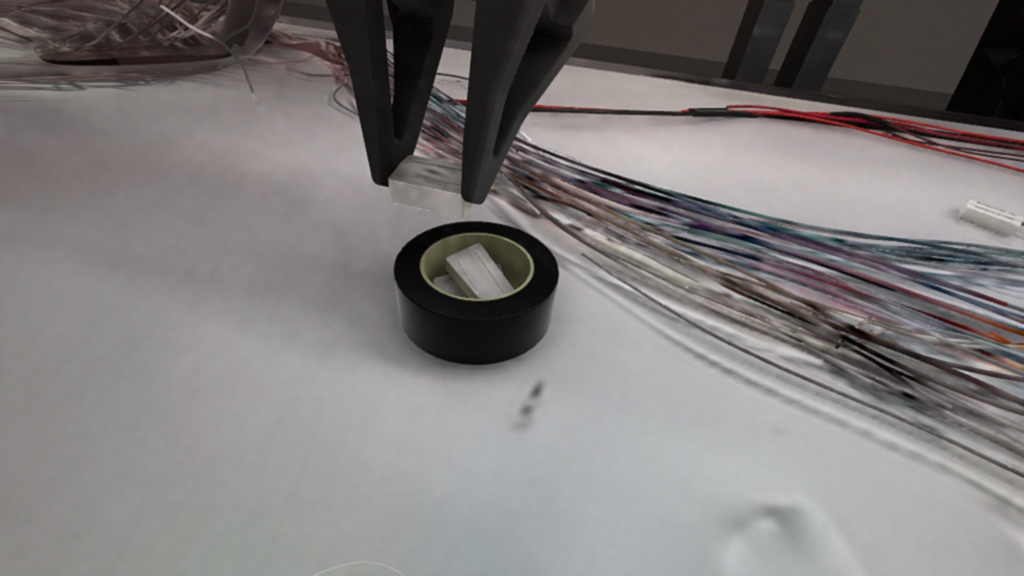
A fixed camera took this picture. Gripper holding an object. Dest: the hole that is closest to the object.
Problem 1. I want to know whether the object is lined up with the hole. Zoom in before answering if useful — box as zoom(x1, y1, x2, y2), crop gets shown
zoom(280, 120, 570, 410)
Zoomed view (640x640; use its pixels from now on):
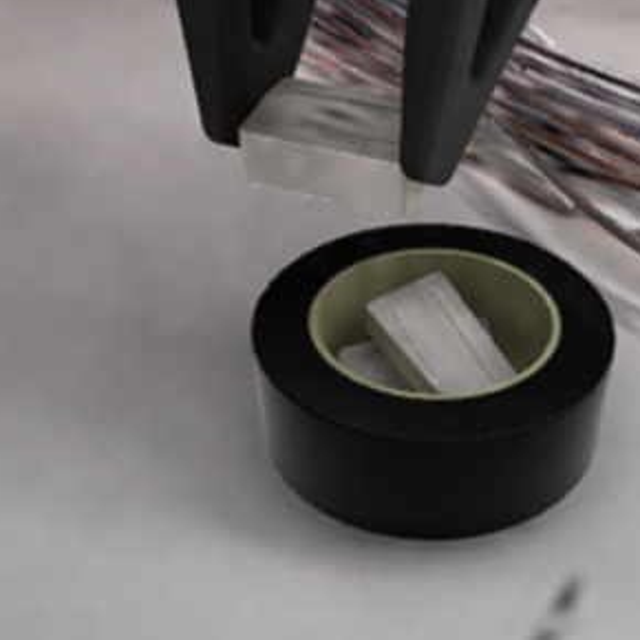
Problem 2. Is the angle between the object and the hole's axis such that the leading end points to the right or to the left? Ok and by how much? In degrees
0.9° right
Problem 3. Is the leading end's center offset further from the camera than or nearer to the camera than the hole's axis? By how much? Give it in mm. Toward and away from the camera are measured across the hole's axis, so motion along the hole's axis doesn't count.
11.4 mm further
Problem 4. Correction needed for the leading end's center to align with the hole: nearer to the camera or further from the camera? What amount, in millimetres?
11.4 mm nearer
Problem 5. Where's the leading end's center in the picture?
(342, 168)
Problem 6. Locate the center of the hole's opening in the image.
(436, 315)
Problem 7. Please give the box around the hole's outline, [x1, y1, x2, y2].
[316, 252, 553, 392]
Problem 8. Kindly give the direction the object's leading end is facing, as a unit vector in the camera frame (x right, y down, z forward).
[-0.06, 0.76, 0.64]
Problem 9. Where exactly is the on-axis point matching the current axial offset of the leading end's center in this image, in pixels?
(439, 207)
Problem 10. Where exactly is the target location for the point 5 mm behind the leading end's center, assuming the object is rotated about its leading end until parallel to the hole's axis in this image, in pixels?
(340, 138)
